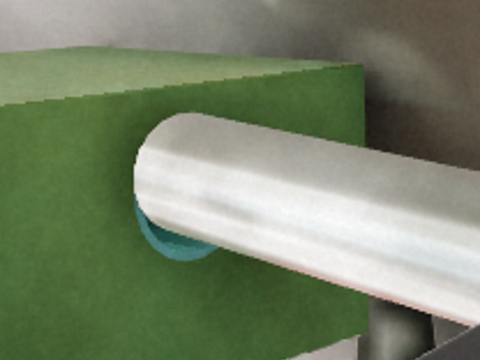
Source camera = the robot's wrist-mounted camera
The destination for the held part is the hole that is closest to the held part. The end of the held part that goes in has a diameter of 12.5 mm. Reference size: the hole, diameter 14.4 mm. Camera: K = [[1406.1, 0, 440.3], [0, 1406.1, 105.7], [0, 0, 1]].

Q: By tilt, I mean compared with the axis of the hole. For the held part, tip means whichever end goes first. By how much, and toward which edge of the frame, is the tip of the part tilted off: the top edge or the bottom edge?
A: 4° toward the top edge
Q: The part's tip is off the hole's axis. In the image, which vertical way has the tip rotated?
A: Up
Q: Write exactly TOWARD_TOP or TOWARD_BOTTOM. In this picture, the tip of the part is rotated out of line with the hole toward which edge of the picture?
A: TOWARD_TOP
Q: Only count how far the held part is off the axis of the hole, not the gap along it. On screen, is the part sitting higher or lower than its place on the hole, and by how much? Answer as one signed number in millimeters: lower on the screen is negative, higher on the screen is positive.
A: +1.6 mm
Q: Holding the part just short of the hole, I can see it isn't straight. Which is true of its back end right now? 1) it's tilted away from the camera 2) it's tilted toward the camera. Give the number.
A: 2
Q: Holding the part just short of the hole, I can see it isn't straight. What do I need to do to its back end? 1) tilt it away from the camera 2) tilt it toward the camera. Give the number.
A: 1
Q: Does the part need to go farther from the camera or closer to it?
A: Farther from the camera, by 5.8 mm.
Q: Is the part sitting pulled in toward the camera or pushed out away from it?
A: Pulled in toward the camera, 5.8 mm.
